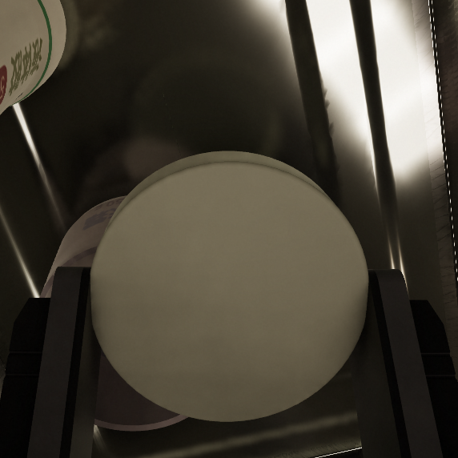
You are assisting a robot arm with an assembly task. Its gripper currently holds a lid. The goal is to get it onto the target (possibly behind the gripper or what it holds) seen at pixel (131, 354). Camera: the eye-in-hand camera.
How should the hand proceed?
Tilt the lid's tail end 8.0° away from the camera, pivoting on its leading end. Shift the lid 20.3 mm left and 23.6 mm away from the camera. Then slide it straight on.
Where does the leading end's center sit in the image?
[226, 278]
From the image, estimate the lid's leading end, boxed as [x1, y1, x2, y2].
[97, 150, 355, 391]
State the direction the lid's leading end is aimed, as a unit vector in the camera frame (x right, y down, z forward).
[-0.01, -0.28, 0.96]
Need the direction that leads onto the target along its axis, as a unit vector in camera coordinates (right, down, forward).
[-0.03, -0.42, 0.91]
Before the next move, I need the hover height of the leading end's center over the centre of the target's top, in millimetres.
5.8 mm
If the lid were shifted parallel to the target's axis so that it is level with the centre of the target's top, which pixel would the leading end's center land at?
[224, 264]
